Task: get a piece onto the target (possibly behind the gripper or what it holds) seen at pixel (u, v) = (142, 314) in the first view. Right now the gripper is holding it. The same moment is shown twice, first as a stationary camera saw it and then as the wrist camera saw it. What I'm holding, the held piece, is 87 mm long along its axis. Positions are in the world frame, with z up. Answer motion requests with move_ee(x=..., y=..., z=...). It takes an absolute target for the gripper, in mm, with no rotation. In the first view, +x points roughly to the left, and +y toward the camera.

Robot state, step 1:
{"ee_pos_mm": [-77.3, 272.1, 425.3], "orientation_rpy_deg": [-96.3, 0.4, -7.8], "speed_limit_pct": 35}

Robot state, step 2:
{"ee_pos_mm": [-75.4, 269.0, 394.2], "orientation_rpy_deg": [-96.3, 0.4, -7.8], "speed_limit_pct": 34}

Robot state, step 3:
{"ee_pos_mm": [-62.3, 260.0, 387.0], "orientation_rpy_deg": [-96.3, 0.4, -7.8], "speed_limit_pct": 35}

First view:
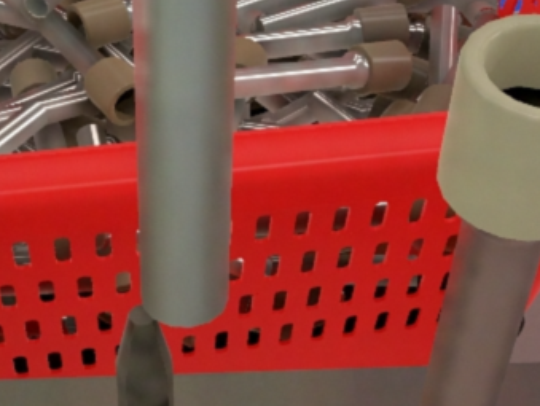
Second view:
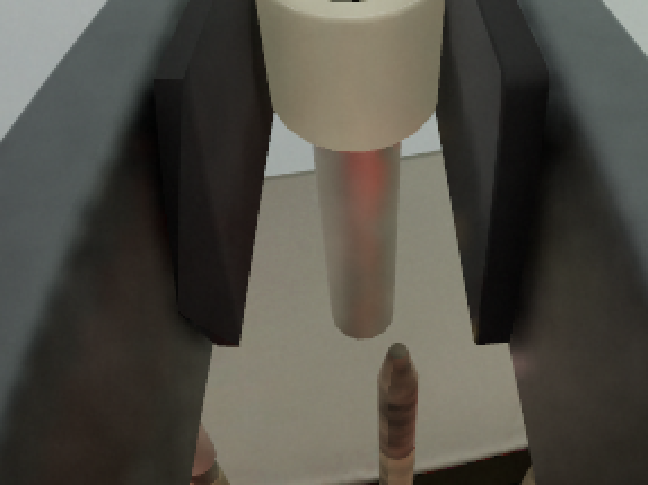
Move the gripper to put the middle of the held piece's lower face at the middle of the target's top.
move_ee(x=-56.1, y=255.3, z=377.3)
